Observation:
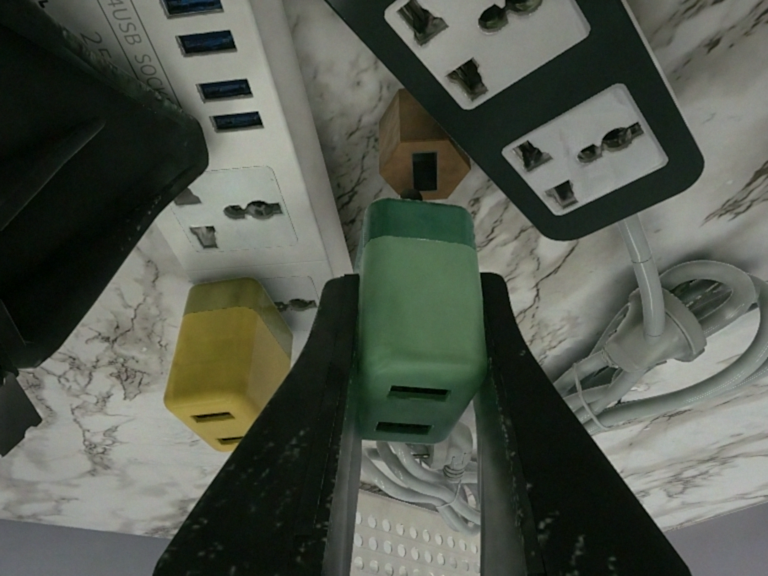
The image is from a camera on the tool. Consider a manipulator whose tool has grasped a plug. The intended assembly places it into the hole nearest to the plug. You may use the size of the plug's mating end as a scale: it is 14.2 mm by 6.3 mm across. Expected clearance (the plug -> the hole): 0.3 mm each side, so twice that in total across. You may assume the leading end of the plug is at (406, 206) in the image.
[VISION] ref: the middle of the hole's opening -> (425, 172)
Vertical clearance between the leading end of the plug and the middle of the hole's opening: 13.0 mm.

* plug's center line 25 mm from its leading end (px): (407, 277)
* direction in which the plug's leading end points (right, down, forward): [0.00, -0.81, 0.59]
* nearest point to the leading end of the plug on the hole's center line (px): (427, 204)
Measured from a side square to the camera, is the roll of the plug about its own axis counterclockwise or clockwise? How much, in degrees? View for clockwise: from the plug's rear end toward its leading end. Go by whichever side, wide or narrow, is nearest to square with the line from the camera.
clockwise, 11.7°
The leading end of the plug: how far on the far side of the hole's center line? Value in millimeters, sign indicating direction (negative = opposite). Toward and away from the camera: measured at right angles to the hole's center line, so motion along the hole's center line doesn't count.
0.2
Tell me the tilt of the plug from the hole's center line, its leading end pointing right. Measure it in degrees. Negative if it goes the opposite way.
0.5
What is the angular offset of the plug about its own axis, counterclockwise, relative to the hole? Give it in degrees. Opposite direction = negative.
-12.8
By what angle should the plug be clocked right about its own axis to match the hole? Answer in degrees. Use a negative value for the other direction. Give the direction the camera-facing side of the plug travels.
-12.8
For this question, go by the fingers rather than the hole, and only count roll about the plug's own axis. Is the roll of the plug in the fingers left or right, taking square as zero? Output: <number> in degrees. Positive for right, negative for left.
10.9
